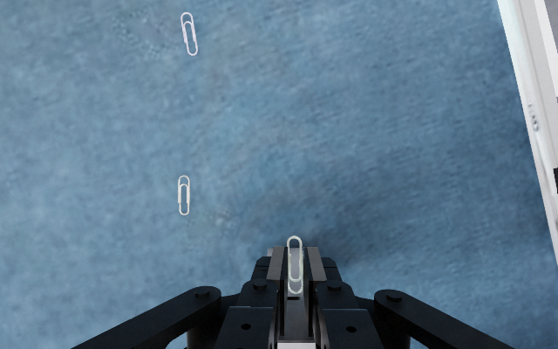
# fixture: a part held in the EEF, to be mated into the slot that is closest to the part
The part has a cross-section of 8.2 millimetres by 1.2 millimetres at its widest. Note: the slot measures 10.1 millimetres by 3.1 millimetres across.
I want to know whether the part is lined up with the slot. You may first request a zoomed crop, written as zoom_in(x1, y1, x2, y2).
zoom_in(260, 210, 360, 310)
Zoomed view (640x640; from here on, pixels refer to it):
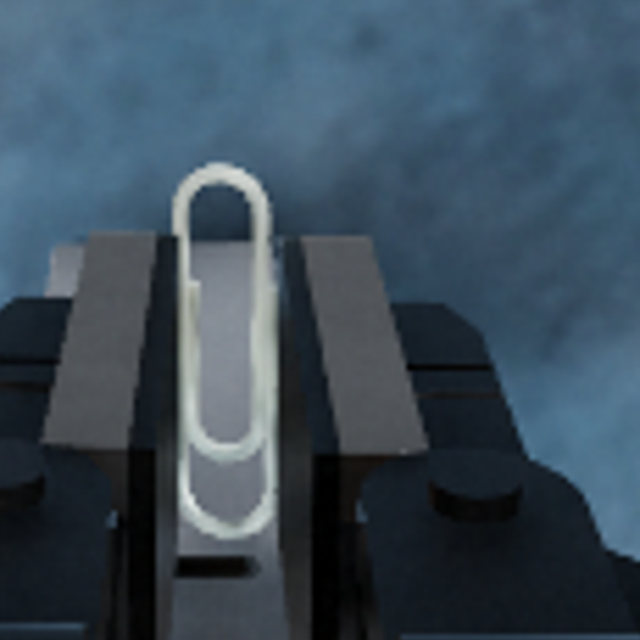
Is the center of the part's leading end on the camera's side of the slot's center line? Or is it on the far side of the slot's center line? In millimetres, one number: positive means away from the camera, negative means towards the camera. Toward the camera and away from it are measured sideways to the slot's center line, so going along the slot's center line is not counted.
+0.1
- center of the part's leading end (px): (225, 536)
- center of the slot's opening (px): (182, 567)
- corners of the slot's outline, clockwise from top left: (115, 557), (248, 557), (249, 577), (114, 577)
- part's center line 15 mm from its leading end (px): (226, 343)
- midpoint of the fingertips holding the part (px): (229, 401)
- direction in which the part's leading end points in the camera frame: [0.00, 0.99, 0.11]
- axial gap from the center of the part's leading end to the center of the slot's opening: 2.4 mm
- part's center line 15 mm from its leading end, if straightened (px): (224, 342)
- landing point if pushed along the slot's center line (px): (226, 566)
